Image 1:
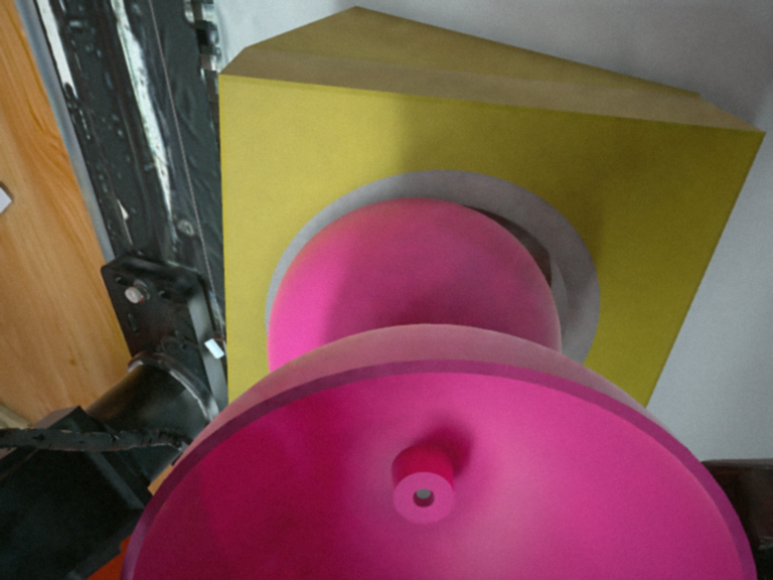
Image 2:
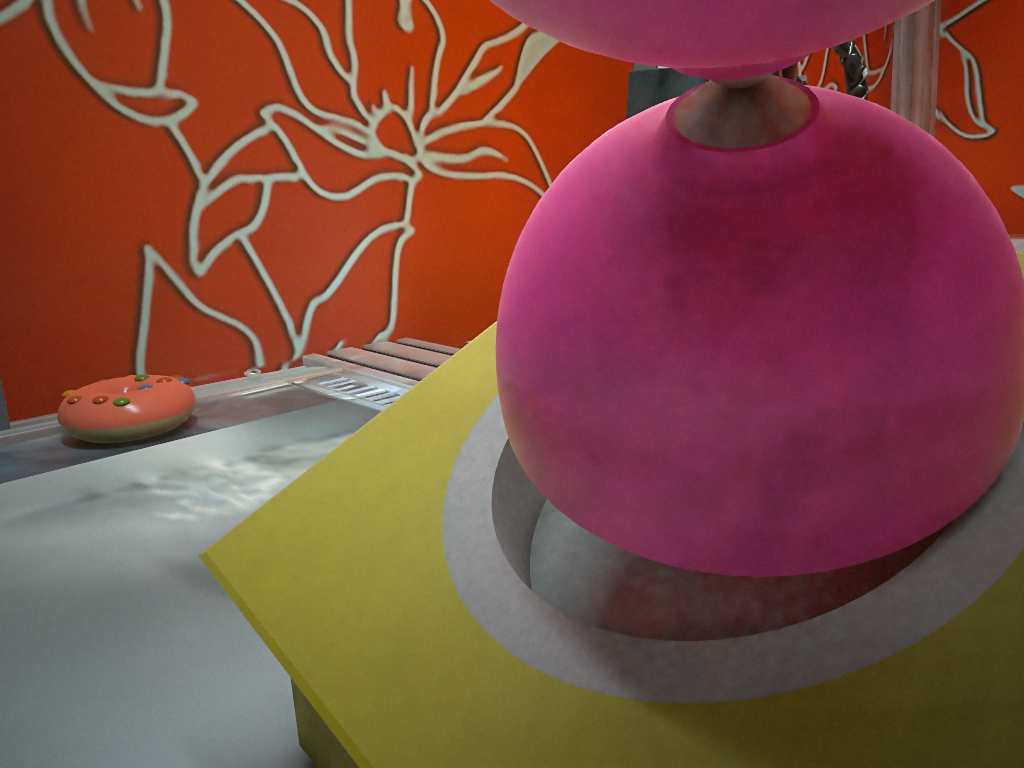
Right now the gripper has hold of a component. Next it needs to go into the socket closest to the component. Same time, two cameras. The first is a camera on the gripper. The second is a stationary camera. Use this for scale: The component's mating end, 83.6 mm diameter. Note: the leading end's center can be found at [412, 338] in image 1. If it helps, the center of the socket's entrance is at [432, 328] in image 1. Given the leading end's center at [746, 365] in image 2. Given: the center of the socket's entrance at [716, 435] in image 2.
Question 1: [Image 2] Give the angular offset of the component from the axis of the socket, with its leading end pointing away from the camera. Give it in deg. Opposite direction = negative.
+8

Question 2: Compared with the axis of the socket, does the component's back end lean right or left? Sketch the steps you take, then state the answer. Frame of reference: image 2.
Leading end at [746, 365]
50 mm back along its center line: [740, 93]
If it were straight, that would be at [664, 91]
The difference has a component of 68.9 px right
At about 7.69 px/mm, that's 68.9 / 7.69 = 9.0 mm
Its back end leans asin(9.0 / 50) = 10° that way, so its leading end points left
Final answer: Right

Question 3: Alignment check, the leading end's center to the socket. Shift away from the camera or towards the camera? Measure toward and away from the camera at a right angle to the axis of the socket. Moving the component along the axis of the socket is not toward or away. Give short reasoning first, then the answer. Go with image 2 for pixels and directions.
Image 2: leading end at [746, 365], socket at [716, 435]
Image 1: leading end at [412, 338], socket at [432, 328]
Let g be the gap along the axis, d the offset away from image 2's camera, and s the offset to the right in image 2
s ≈ 8.3 mm
In image 2 it looks 9.6 mm out along the axis: 0.75 g + 0.66 d - 0.02 s = 9.6
In image 1 it looks -6.4 mm across the axis (right is positive): -0.81 d - 0.59 s = -6.4
Solving: g = 11.4 mm, d = 1.9 mm
Final answer: Towards

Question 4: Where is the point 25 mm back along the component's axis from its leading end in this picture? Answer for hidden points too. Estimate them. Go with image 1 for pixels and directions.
[415, 376]

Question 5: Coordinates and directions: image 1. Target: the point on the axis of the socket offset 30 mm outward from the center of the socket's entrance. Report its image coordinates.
[442, 391]

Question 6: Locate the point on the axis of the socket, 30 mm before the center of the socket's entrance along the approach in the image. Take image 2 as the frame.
[670, 298]

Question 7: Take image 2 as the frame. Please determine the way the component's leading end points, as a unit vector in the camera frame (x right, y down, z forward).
[0.19, 0.70, 0.69]

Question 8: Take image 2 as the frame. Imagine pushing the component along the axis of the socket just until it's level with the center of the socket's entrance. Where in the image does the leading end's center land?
[761, 414]

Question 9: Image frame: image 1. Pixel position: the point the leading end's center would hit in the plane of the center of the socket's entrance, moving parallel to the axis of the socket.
[410, 317]
